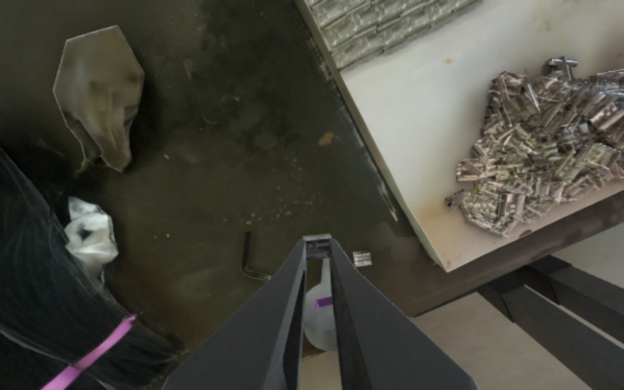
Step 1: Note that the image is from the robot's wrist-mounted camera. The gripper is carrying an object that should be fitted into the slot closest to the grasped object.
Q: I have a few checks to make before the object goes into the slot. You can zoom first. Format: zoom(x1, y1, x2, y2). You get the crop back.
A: zoom(270, 220, 380, 330)
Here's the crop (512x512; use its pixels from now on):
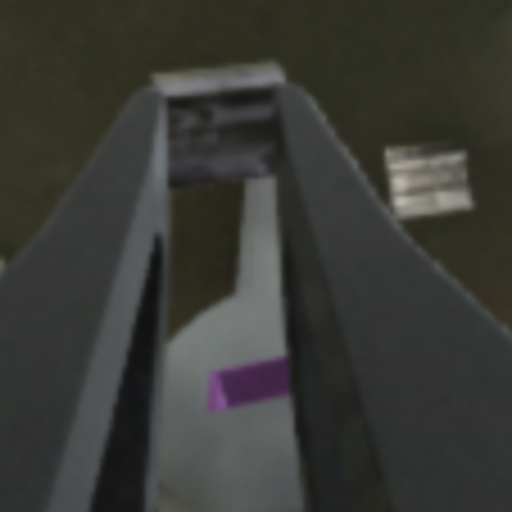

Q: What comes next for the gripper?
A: Swing the object's rear end 13.8° left and 4.2° away from the camera, pivoting on its leading end. Roll it 12.2° clockwise, as seen from its rear end. Then slide it straight in.

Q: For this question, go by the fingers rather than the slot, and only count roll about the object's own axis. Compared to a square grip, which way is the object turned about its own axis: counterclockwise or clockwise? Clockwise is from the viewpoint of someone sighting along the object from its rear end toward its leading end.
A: Counterclockwise

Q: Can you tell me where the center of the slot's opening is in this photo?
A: (283, 375)

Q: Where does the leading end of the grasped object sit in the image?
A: (221, 177)

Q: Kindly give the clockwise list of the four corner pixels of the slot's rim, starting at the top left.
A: (216, 372), (348, 343), (354, 379), (215, 409)

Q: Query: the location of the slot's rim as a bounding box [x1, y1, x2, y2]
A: [215, 343, 354, 409]

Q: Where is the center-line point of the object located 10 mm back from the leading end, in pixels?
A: (218, 100)

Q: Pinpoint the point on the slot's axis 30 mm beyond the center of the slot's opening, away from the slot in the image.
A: (217, 161)

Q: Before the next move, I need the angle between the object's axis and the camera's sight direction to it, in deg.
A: 59.7°

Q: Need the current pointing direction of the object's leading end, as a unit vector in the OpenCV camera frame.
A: [0.04, 0.98, 0.22]

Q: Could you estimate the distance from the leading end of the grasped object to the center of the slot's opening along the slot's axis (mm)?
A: 28.1 mm

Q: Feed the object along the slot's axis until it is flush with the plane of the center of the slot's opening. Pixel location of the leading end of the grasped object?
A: (282, 378)

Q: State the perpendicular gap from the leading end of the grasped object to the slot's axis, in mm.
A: 0.4 mm

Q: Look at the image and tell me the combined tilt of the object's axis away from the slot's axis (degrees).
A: 14.4°
